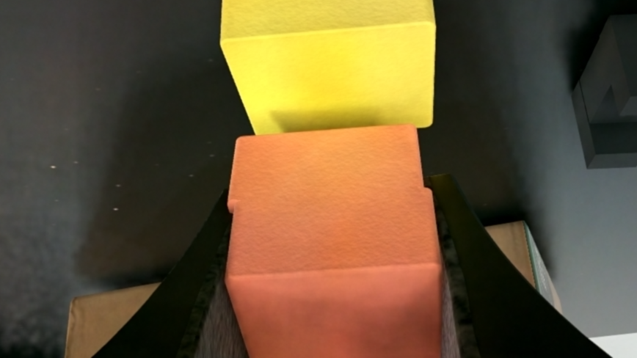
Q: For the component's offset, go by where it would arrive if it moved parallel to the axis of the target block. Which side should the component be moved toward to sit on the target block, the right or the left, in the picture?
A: right

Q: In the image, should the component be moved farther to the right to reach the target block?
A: Yes

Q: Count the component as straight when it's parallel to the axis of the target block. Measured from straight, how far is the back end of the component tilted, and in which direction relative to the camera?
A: 19°, toward the camera

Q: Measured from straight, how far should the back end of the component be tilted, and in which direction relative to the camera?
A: 19°, away from the camera

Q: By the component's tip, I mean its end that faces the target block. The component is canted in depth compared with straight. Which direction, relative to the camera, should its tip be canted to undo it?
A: Toward the camera

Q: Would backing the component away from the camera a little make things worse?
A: Yes

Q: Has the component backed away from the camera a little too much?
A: Yes

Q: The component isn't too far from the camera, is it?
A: Yes, it is.
